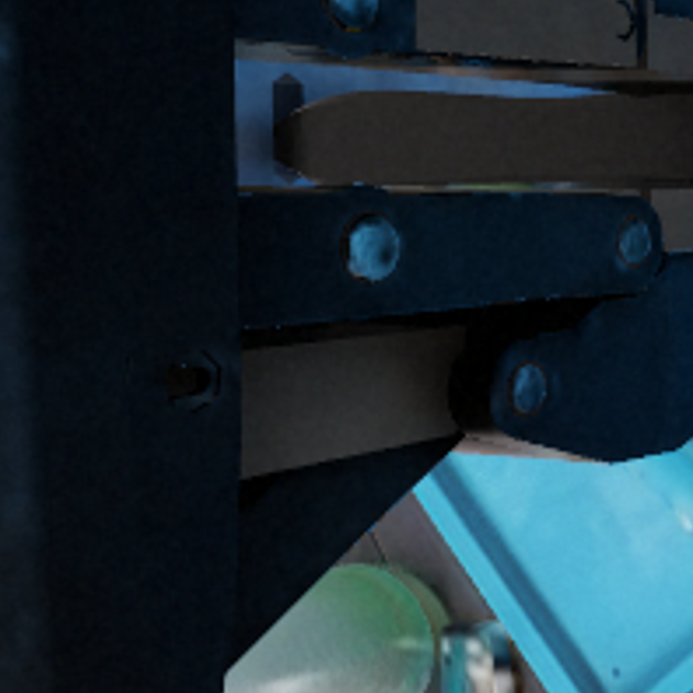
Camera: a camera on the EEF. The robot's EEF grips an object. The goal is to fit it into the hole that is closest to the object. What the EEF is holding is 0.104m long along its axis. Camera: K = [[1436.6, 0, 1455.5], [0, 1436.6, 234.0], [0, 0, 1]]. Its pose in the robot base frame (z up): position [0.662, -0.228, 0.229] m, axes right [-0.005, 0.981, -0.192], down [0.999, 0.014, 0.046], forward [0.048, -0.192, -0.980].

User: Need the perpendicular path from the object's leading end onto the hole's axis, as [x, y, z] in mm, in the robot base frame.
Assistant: [-1.8, 0.0, -1.6]
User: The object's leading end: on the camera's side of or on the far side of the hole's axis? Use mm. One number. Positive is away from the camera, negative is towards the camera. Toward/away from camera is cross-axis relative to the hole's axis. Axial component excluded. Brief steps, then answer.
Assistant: Leading end at [283, 142], hole at [288, 128]
Gap along the axis ≈ 1.1 mm
Pushed straight in, it lands at [275, 142]
Its miss has a component of 13.8 px towards the camera
Scale that way ≈ 8.19 px/mm
Offset = 13.8 / 8.19 = 1.7 mm
Answer: -1.7
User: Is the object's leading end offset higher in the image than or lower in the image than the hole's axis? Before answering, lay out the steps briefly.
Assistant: Leading end at [283, 142], hole at [288, 128]
Gap along the axis ≈ 1.1 mm
Pushed straight in, it lands at [275, 142]
Its miss has a component of 14.4 px down in the image
Scale that way ≈ 8.29 px/mm
Offset = 14.4 / 8.29 = 1.7 mm
Answer: lower
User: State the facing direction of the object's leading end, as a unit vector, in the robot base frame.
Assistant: [0.01, -1.00, -0.07]
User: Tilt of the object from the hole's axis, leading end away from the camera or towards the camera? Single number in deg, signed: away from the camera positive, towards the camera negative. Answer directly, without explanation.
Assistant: 4
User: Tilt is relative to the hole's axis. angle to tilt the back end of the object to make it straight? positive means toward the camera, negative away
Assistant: -4°
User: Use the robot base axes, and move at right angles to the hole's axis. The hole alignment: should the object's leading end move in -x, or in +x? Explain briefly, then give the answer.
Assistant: Move down in the image ≈ -1.7 mm, along [1.00, 0.00, -0.02]
Move away from the camera ≈ 1.7 mm, along [-0.02, 0.00, -1.00]
x: -1.7 × 1.0 + 1.7 × -0.02 = -1.7 mm
Answer: -x
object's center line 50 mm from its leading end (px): [622, 140]
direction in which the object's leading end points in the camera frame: [-0.97, -0.01, 0.26]
